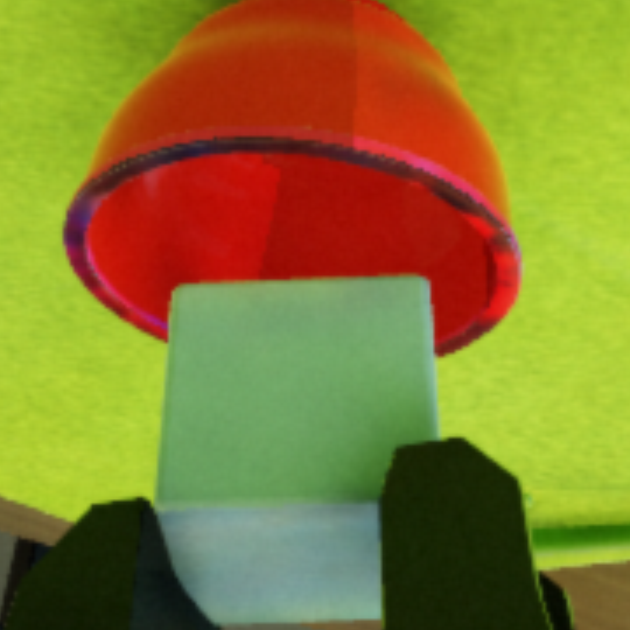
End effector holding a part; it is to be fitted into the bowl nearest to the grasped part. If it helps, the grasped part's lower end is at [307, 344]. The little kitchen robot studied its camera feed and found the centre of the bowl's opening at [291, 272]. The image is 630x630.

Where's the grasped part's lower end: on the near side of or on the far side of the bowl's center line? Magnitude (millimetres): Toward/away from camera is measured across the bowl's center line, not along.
far side, 0.2 mm
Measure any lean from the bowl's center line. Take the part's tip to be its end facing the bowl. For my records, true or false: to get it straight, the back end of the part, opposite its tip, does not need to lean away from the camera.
False
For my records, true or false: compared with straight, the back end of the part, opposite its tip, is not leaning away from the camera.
True
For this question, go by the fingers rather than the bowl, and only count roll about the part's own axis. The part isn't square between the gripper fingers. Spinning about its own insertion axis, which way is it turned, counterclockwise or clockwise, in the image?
clockwise
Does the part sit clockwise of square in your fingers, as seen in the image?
Yes
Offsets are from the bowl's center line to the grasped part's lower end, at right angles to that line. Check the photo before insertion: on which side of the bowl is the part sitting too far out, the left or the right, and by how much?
The right, 2.5 mm
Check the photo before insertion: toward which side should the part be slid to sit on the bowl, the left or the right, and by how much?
The left, 2.5 mm
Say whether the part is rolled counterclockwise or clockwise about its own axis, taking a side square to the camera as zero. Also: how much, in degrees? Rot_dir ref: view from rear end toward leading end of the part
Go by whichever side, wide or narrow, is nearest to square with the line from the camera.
counterclockwise, 4°
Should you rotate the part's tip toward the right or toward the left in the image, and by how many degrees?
Toward the right, 5°
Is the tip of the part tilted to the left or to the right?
The tip is tilted to the left.
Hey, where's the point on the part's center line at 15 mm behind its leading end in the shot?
[307, 481]
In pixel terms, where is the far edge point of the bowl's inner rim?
[281, 364]
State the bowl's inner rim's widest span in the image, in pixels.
413 px
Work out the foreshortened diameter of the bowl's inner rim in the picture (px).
206 px
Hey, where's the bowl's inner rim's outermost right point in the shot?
[495, 295]
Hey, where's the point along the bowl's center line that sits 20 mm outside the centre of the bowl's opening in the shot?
[268, 456]
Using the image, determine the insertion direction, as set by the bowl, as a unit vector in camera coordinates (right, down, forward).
[0.08, -0.79, 0.61]
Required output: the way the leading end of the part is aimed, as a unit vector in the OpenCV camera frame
[-0.02, -0.72, 0.69]
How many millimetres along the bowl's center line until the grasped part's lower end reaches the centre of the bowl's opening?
7.8 mm
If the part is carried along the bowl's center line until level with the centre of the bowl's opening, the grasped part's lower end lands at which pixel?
[315, 276]
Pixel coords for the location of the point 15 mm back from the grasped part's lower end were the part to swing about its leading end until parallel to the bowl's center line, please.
[291, 488]
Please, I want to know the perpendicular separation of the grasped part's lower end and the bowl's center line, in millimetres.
2.5 mm
